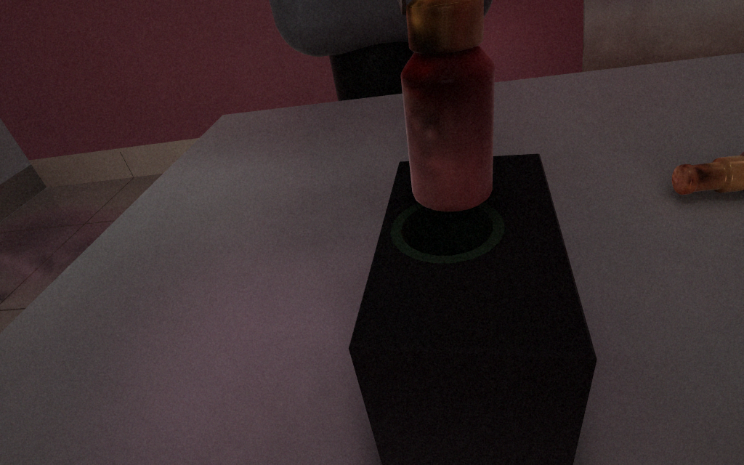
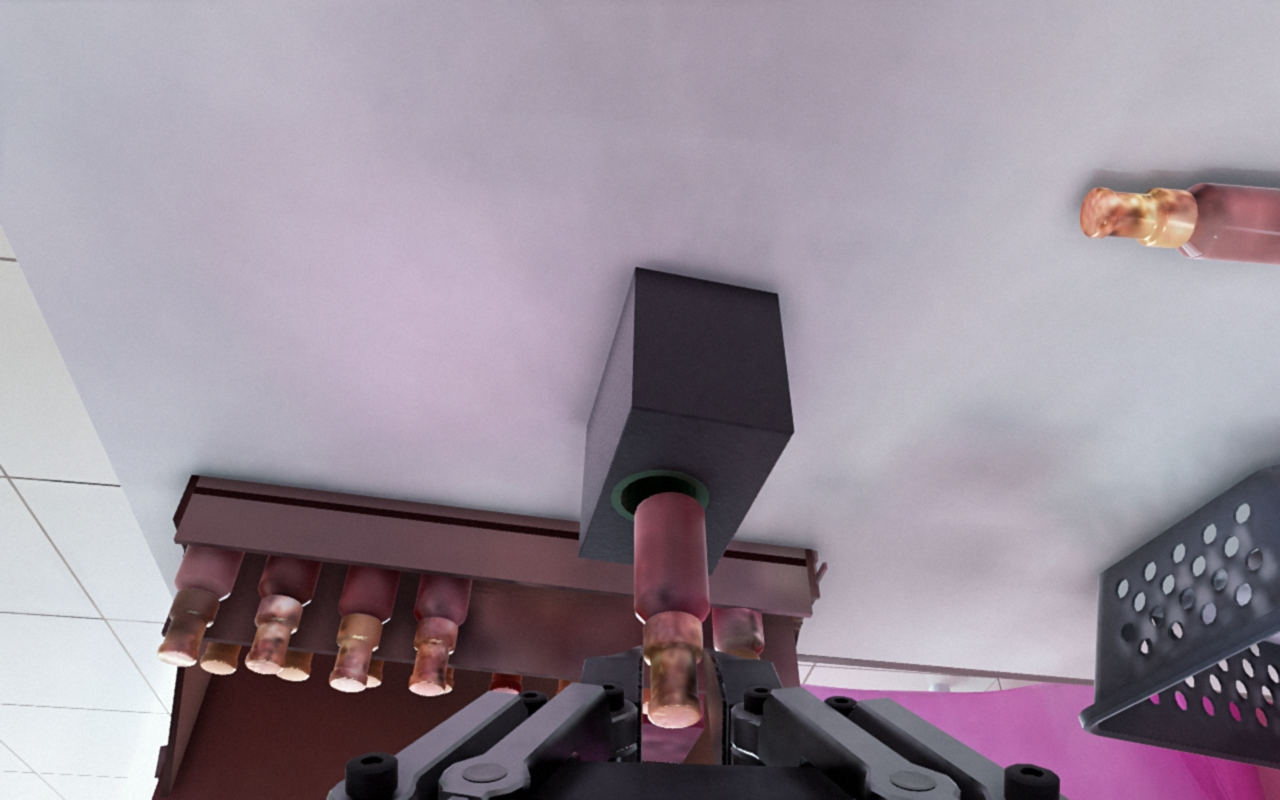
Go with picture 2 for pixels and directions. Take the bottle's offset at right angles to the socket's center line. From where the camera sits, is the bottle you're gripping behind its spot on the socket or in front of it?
In front

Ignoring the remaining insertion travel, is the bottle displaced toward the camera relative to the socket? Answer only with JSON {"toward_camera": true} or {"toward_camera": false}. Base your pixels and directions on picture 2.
{"toward_camera": true}

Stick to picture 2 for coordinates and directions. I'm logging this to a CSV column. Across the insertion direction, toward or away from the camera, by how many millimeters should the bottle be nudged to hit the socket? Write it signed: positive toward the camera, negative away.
-3.8

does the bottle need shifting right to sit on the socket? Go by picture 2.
no

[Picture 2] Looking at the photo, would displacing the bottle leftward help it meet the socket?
Yes
